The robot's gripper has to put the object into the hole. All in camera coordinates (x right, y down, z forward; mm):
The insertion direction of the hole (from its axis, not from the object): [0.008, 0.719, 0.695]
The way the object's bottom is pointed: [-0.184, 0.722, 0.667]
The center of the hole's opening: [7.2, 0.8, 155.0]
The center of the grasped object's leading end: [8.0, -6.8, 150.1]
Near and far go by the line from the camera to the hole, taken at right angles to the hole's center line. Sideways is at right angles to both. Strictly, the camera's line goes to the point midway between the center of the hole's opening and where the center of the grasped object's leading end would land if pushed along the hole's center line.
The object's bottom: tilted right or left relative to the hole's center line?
Left
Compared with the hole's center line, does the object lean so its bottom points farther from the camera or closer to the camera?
Closer
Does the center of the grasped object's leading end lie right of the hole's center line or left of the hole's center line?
Right
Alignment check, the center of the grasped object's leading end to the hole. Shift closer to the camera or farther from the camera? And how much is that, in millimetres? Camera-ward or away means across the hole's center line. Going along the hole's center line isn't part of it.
Closer, 1.8 mm
